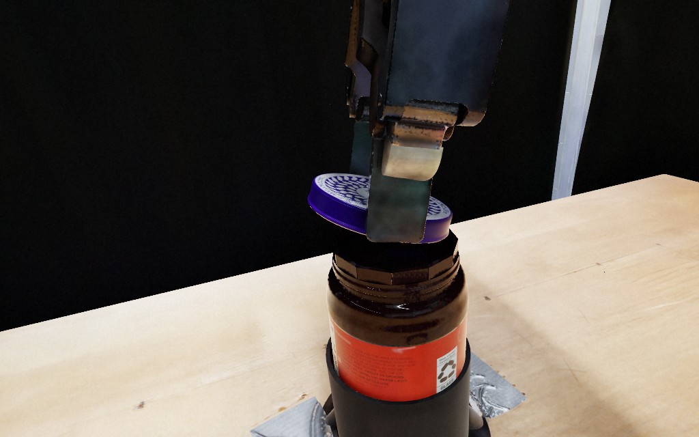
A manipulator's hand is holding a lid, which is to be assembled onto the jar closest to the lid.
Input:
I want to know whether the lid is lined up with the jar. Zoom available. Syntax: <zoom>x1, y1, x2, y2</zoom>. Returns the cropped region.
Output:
<zoom>230, 100, 510, 380</zoom>
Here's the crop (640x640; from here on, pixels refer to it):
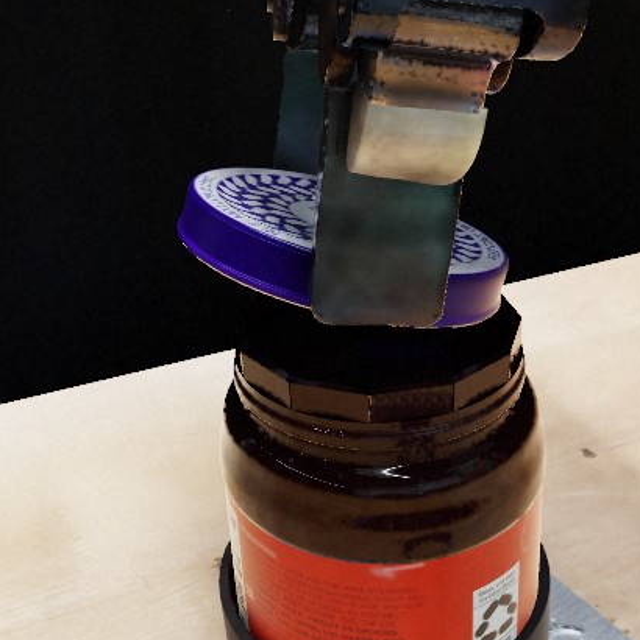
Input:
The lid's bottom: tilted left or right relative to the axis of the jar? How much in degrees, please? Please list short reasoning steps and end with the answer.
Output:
Bottom at [337, 259]
10 mm back along its center line: [349, 212]
If it were straight, that would be at [335, 212]
The difference has a component of 14.3 px right
At about 5.07 px/mm, that's 14.3 / 5.07 = 2.8 mm
Its upper end leans asin(2.8 / 10) = 16° that way, so its bottom points left
So: left, 16°
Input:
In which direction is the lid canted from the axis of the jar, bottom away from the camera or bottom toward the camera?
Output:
toward
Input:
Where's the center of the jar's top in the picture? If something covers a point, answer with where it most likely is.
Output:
[374, 317]
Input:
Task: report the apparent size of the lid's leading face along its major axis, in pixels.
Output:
331 px
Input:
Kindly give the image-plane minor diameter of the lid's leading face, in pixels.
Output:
95 px
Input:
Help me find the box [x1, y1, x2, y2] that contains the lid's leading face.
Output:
[176, 206, 498, 329]
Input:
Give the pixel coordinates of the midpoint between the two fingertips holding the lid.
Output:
[335, 280]
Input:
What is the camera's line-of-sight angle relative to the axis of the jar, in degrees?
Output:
62°
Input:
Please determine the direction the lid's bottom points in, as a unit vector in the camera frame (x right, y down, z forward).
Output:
[-0.21, 0.93, 0.31]
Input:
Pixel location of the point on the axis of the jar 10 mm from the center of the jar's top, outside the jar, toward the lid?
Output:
[373, 274]
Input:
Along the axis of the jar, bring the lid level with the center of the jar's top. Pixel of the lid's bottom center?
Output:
[340, 321]
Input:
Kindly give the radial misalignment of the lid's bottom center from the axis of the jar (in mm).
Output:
7.1 mm
